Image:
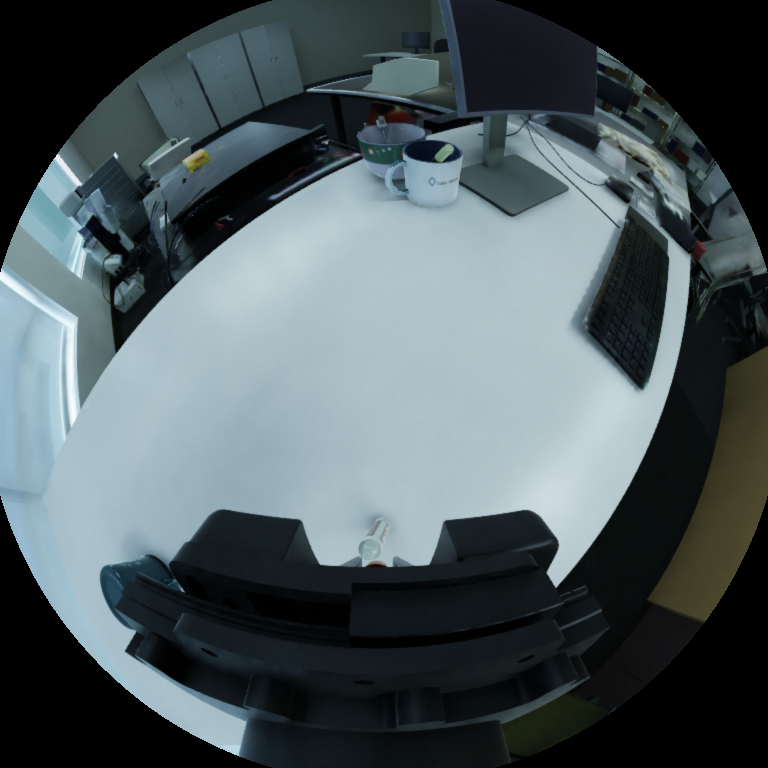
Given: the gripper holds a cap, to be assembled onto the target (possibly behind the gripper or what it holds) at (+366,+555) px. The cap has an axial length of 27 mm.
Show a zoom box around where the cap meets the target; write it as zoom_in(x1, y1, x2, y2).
zoom_in(330, 510, 430, 610)
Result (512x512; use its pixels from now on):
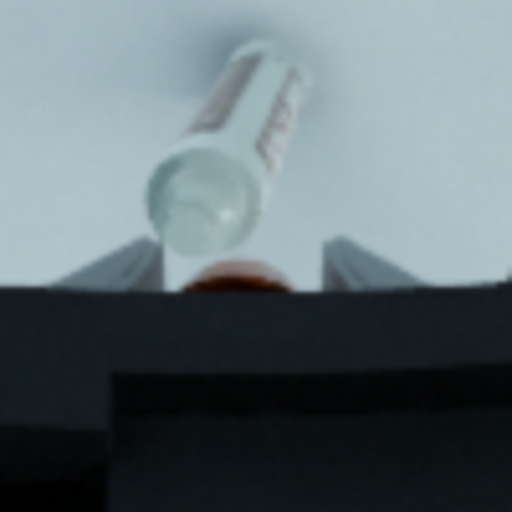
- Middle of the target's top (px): [187, 234]
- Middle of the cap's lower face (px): [243, 316]
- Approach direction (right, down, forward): [0.06, 0.30, 0.95]
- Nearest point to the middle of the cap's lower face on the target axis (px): [155, 307]
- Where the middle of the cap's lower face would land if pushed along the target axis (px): [261, 241]
